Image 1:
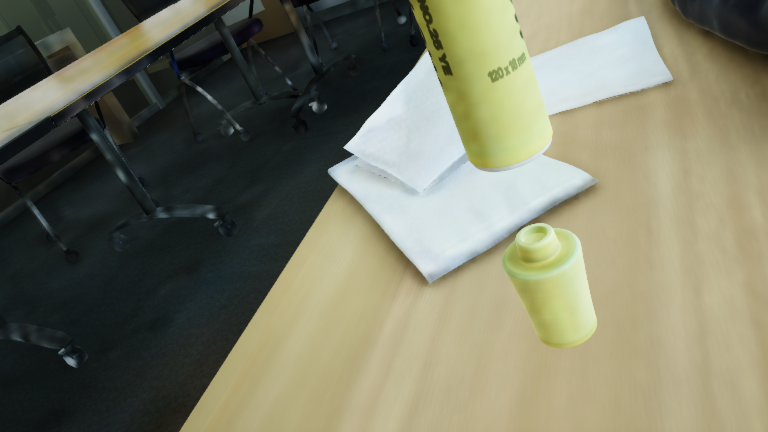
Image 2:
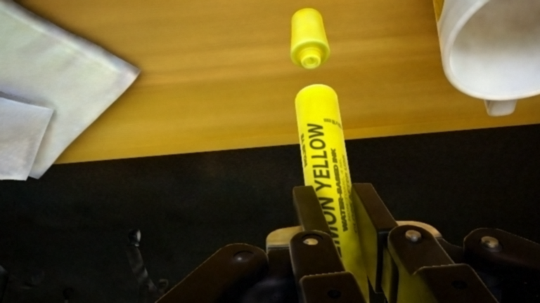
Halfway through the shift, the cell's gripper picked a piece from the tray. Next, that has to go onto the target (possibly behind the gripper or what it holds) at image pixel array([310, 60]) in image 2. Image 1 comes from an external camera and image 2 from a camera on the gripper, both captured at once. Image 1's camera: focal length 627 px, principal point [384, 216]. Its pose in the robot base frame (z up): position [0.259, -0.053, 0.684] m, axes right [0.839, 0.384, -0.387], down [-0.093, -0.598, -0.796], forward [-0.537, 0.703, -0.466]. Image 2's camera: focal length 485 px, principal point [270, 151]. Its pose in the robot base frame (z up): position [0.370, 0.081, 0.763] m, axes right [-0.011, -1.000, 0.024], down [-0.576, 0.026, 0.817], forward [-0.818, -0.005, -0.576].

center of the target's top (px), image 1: [535, 240]
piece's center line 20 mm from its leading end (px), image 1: [481, 64]
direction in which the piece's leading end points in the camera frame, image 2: [-0.05, -0.81, 0.58]
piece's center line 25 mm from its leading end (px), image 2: [322, 143]
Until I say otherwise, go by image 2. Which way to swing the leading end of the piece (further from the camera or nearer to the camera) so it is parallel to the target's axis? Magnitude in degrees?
0°
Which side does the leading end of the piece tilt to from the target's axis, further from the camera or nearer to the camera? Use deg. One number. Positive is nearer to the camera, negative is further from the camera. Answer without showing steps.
0
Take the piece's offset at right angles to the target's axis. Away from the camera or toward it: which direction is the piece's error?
Toward the camera.
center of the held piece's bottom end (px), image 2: [315, 97]
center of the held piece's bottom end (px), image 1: [511, 149]
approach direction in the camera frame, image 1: [0.39, 0.80, 0.47]
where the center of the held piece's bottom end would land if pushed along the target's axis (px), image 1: [542, 240]
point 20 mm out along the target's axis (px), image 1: [510, 168]
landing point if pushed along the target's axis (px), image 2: [311, 57]
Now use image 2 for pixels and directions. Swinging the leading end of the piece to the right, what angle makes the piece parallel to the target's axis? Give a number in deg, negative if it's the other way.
2
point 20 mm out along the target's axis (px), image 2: [314, 92]
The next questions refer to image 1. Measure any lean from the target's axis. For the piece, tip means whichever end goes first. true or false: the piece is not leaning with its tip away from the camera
false
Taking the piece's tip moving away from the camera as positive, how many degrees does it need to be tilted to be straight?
-2°
